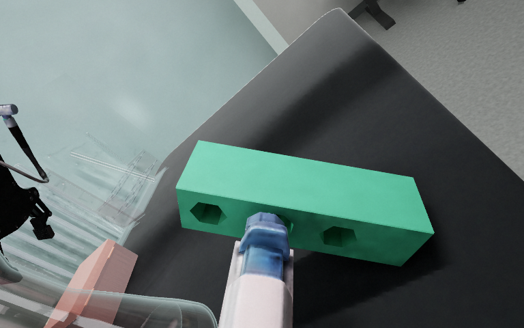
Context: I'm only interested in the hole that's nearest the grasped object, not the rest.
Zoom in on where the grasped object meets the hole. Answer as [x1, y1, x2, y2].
[160, 88, 400, 328]
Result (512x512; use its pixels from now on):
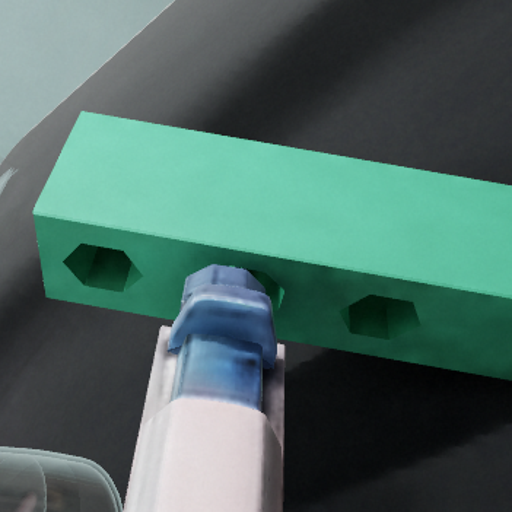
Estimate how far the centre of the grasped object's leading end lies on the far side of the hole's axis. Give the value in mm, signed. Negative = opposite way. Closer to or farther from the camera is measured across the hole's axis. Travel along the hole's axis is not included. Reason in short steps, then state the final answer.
Leading end at (224, 292), hole at (241, 293)
Gap along the axis ≈ 4.7 mm
Pushed straight in, it lands at (226, 274)
Its miss has a component of 16.5 px closer to the camera
Scale that way ≈ 2.6 px/mm
Offset = 16.5 / 2.6 = 6.3 mm
=> -6.3
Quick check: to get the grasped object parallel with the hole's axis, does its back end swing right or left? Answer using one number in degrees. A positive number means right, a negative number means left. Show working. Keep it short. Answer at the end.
Leading end at (224, 292)
30 mm back along its center line: (210, 423)
If it were straight, that would be at (204, 432)
The difference has a component of 5.2 px right
At about 5.64 px/mm, that's 5.2 / 5.64 = 0.9 mm
Its back end leans asin(0.9 / 30) = 2° that way, so its leading end points left
=> -2
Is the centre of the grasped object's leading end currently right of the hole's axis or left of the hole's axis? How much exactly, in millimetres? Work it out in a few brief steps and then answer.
Leading end at (224, 292), hole at (241, 293)
Gap along the axis ≈ 4.7 mm
Pushed straight in, it lands at (226, 274)
Its miss has a component of 16.5 px left
Scale that way ≈ 4.43 px/mm
Offset = 16.5 / 4.43 = 3.7 mm
=> left, 3.7 mm
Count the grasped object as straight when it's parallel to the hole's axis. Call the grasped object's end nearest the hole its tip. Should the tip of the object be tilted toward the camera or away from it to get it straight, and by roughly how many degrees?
Toward the camera, 7°
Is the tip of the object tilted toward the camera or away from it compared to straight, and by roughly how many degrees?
Away from the camera, 7°
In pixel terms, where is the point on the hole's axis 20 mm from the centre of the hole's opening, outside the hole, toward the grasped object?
(231, 375)
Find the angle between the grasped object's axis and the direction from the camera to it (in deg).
49 degrees
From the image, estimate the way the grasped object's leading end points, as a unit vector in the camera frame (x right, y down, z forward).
[0.09, -0.59, 0.80]
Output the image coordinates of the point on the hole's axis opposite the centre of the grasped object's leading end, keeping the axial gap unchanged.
(238, 310)
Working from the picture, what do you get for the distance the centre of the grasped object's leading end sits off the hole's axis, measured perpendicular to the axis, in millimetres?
7.4 mm
